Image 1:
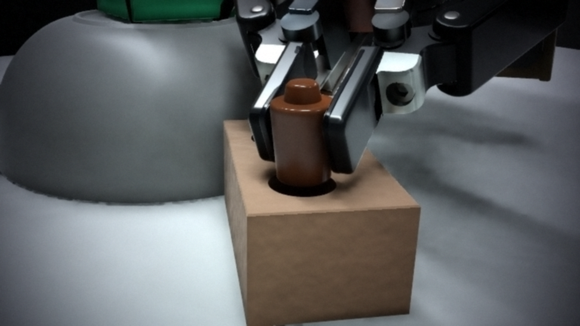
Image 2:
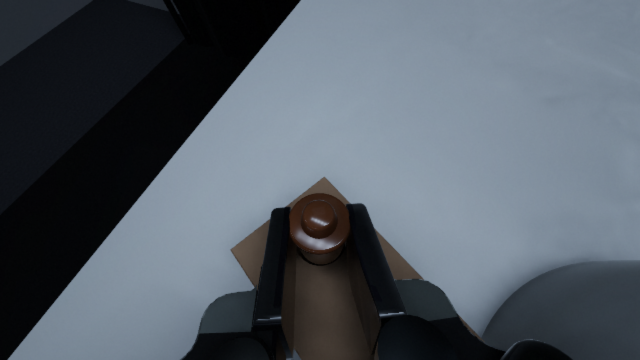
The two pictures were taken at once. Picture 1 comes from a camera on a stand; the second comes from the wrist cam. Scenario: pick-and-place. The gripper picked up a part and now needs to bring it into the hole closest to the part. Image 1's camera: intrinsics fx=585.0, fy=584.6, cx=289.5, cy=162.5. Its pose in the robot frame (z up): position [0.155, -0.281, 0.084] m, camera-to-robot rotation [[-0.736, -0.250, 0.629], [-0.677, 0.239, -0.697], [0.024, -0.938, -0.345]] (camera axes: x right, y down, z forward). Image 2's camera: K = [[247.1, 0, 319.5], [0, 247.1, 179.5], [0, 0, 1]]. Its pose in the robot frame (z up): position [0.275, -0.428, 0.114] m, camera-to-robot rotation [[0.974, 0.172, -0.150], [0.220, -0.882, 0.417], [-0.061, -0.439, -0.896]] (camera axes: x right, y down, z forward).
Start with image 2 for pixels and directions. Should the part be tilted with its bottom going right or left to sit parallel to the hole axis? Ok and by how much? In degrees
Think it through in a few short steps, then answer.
Bottom at (321, 242)
20 mm back along its center line: (319, 225)
If it were straight, that would be at (317, 228)
The difference has a component of 1.7 px right
At about 3.13 px/mm, that's 1.7 / 3.13 = 0.5 mm
Its rear end leans asin(0.5 / 20) = 1° that way, so its bottom points left
Answer: 1° right
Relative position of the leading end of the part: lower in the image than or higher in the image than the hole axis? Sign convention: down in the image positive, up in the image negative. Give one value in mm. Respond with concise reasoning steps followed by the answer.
Bottom at (321, 242), hole at (320, 238)
Gap along the axis ≈ 1.7 mm
Pushed straight in, it lands at (321, 242)
Its miss has a component of 4.8 px down in the image
Scale that way ≈ 2.52 px/mm
Offset = 4.8 / 2.52 = 1.9 mm
Answer: 1.9
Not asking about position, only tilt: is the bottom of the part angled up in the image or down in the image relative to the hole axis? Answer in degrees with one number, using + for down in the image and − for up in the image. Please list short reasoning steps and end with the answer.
Bottom at (321, 242)
20 mm back along its center line: (319, 225)
If it were straight, that would be at (317, 228)
The difference has a component of 3.2 px up in the image
At about 3.08 px/mm, that's 3.2 / 3.08 = 1.0 mm
Its rear end leans asin(1.0 / 20) = 3° that way, so its bottom points down in the image
Answer: 3
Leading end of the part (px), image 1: (303, 175)
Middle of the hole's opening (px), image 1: (302, 183)
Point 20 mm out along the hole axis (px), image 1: (304, 121)
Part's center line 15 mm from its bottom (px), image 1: (303, 130)
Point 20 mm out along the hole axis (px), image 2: (316, 224)
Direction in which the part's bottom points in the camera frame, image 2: [0.03, 0.49, 0.87]
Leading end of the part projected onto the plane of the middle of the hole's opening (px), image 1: (303, 181)
